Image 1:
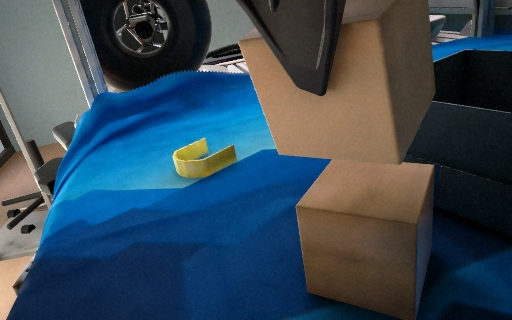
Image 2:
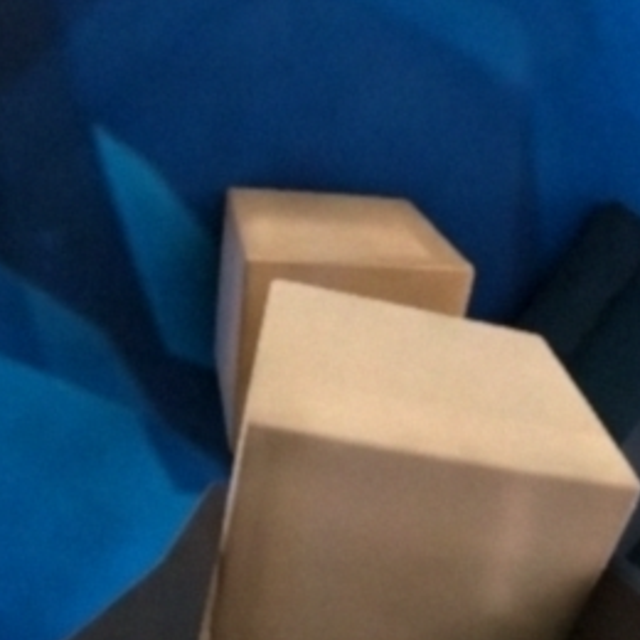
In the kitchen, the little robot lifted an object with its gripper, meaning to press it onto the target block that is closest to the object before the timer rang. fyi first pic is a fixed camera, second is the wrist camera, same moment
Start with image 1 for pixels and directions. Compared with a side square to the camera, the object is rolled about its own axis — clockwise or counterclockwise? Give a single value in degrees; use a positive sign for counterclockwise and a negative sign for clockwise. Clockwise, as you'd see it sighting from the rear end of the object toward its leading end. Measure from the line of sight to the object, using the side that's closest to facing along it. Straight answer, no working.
-27

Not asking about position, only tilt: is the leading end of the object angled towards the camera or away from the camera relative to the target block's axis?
Away

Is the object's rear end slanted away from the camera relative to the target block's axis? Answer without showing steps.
No

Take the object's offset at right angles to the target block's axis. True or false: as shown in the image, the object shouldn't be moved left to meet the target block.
True

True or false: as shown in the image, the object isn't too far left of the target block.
False

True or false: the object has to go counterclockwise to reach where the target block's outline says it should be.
True.
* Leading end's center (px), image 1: [356, 124]
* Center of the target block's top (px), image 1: [367, 184]
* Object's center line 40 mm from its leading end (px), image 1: [340, 48]
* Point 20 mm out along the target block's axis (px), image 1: [366, 150]
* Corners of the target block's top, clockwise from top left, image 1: [333, 156], [435, 164], [417, 225], [294, 205]
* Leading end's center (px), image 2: [377, 429]
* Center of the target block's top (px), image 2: [349, 365]
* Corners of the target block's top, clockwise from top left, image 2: [245, 256], [476, 268], [433, 451], [230, 456]
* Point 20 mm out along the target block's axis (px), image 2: [368, 405]
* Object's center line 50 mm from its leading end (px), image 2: [399, 576]
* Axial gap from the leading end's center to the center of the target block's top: 35 mm
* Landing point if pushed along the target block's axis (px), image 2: [342, 354]
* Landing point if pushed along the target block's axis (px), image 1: [360, 185]
